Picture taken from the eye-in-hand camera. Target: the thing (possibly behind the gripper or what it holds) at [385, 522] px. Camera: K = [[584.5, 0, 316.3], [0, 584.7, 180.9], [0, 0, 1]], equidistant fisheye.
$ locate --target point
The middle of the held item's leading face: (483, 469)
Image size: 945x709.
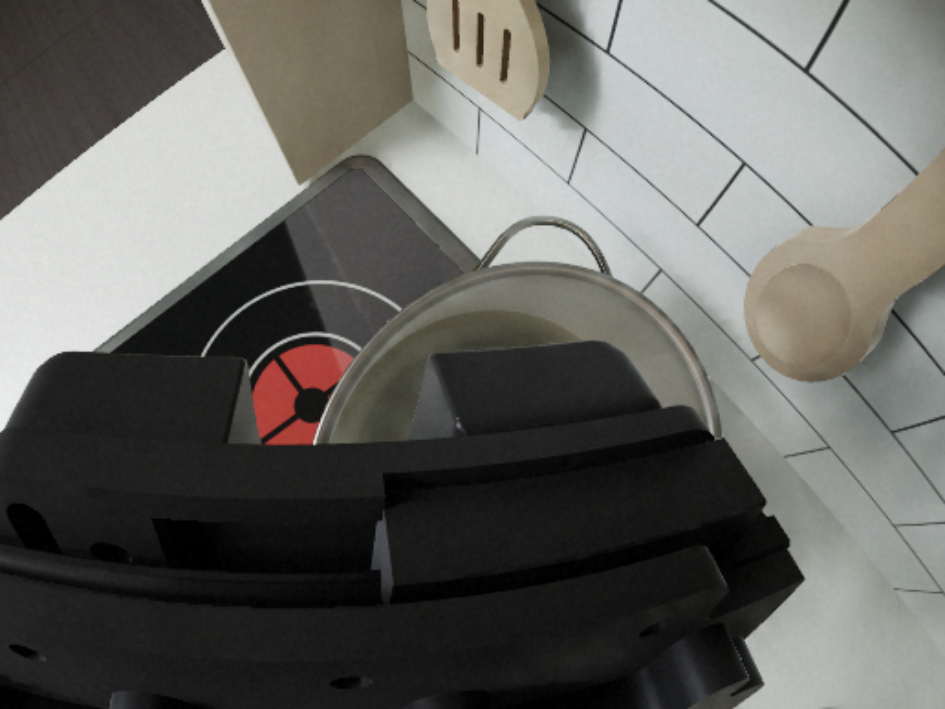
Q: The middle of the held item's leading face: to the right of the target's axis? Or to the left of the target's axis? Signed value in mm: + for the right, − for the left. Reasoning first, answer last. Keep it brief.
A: Leading end at (483, 469), target at (385, 522)
Gap along the axis ≈ 24.1 mm
Pushed straight on, it lands at (479, 470)
Its miss has a component of 96.2 px to the right
Scale that way ≈ 2.66 px/mm
Offset = 96.2 / 2.66 = 36.2 mm
Answer: 36.2
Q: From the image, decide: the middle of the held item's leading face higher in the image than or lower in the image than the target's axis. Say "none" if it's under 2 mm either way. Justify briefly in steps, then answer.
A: Leading end at (483, 469), target at (385, 522)
Gap along the axis ≈ 24.1 mm
Pushed straight on, it lands at (479, 470)
Its miss has a component of 45.5 px toward the top of the picture
Scale that way ≈ 2.54 px/mm
Offset = 45.5 / 2.54 = 17.9 mm
Answer: higher
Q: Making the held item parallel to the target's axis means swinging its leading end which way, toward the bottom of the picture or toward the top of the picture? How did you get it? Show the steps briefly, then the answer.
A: Leading end at (483, 469)
10 mm back along its center line: (492, 472)
If it were straight, that would be at (485, 468)
The difference has a component of 4.5 px toward the bottom of the picture
At about 2.99 px/mm, that's 4.5 / 2.99 = 1.5 mm
Its rear end leans asin(1.5 / 10) = 9° that way, so its leading end points toward the top of the picture
Answer: down
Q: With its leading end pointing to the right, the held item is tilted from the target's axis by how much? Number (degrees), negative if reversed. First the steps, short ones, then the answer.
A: Leading end at (483, 469)
10 mm back along its center line: (492, 472)
If it were straight, that would be at (485, 468)
The difference has a component of 7.4 px to the right
At about 3.09 px/mm, that's 7.4 / 3.09 = 2.4 mm
Its rear end leans asin(2.4 / 10) = 14° that way, so its leading end points to the left
Answer: -14
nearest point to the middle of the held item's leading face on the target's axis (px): (378, 526)
